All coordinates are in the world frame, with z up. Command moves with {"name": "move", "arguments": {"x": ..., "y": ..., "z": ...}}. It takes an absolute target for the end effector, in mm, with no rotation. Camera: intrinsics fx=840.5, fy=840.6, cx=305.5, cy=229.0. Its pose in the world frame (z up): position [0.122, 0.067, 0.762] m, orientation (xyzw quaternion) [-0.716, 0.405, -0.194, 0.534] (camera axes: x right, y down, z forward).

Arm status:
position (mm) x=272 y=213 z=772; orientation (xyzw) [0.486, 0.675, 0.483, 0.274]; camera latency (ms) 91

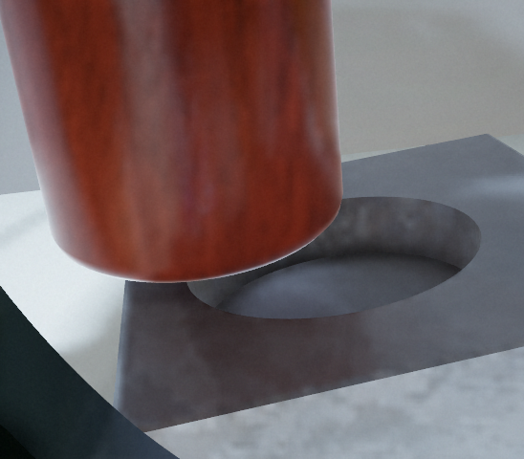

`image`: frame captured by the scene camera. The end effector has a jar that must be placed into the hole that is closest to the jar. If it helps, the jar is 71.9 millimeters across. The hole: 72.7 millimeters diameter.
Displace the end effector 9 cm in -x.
{"name": "move", "arguments": {"x": 182, "y": 213, "z": 772}}
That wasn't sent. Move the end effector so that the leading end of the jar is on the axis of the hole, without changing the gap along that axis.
{"name": "move", "arguments": {"x": 286, "y": 185, "z": 772}}
